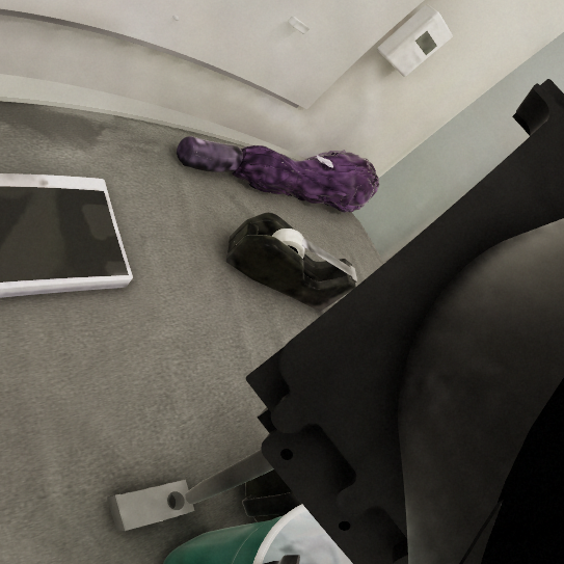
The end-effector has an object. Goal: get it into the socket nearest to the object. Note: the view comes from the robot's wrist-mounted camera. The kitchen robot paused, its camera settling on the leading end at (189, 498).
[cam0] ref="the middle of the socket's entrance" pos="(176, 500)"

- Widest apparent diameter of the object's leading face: 14 px
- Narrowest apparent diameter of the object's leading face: 11 px
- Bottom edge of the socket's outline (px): (177, 510)
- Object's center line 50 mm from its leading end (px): (235, 474)
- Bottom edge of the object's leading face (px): (191, 504)
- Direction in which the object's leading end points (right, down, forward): [-0.62, 0.58, 0.52]
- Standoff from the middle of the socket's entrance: 14.6 mm
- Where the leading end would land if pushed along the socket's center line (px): (180, 499)
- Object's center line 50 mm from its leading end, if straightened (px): (232, 491)
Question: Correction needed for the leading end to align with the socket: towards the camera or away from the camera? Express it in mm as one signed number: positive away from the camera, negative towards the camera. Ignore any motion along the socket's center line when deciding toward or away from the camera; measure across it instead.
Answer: -3.2
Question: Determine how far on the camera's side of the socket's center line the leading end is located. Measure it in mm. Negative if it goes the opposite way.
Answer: -3.2
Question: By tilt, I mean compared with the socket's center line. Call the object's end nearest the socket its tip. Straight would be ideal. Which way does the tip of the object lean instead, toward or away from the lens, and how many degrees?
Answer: Toward the lens, 6°
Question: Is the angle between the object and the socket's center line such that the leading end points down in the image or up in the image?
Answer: Down
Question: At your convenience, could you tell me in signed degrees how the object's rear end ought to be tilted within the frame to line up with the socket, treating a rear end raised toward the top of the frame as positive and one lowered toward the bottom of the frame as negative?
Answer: -11°
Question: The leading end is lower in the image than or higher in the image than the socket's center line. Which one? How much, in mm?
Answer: Higher, 0.5 mm
